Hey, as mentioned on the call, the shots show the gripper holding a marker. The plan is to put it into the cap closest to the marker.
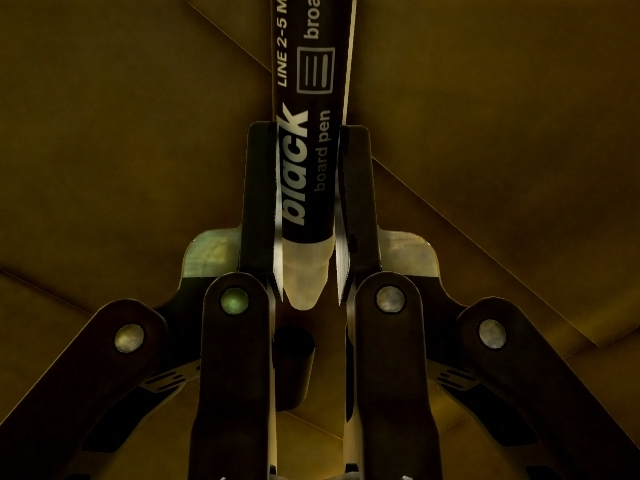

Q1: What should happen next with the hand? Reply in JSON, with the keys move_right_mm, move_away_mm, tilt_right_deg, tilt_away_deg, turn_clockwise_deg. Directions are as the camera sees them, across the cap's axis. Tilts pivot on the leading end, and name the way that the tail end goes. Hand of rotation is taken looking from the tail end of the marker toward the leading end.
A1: {"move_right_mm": 0.3, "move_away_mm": -2.3, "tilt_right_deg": 10, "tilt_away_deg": 4, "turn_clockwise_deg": 0}
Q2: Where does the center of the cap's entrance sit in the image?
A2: [292, 342]
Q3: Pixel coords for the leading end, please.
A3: [302, 301]
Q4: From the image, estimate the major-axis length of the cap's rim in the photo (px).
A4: 44 px
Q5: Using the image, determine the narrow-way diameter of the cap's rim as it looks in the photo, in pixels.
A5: 32 px
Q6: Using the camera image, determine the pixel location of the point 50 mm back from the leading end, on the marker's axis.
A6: [308, 155]
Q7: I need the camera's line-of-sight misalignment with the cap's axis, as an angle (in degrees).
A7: 46 deg
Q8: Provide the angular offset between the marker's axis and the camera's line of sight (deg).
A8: 48 deg
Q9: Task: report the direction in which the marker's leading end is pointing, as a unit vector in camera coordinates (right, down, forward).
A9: [-0.05, 0.82, 0.57]
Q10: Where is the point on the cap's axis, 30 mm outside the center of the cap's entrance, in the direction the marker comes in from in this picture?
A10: [312, 270]
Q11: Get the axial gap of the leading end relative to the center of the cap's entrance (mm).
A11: 15.8 mm
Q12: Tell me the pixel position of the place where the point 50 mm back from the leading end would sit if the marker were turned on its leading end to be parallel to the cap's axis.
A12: [341, 156]
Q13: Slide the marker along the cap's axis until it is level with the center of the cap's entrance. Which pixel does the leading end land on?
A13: [293, 337]
